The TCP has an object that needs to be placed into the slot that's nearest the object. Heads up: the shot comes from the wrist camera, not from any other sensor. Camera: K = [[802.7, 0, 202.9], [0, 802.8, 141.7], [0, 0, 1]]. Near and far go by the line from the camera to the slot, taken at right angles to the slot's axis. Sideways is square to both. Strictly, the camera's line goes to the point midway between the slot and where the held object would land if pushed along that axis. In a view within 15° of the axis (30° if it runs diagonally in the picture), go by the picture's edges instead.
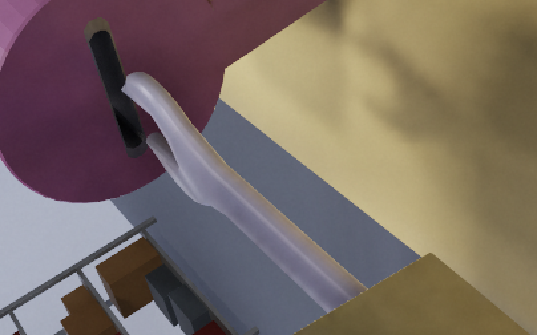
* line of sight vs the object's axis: 36 deg
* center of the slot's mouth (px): (118, 92)
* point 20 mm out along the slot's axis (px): (163, 134)
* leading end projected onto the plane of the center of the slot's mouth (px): (130, 101)
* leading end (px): (138, 109)

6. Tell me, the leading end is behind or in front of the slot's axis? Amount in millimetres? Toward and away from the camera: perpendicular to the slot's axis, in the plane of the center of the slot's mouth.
behind, 4.4 mm

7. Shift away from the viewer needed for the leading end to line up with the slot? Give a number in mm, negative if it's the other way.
-4.4

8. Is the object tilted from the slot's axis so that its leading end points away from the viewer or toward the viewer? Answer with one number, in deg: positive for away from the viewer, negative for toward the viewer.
5

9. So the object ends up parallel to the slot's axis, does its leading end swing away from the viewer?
no

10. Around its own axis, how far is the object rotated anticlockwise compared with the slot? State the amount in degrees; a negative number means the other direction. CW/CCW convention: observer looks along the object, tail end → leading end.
4

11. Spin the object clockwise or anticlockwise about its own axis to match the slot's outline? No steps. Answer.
clockwise
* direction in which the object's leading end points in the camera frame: [-0.49, -0.43, 0.76]
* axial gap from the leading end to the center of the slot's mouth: 3.7 mm
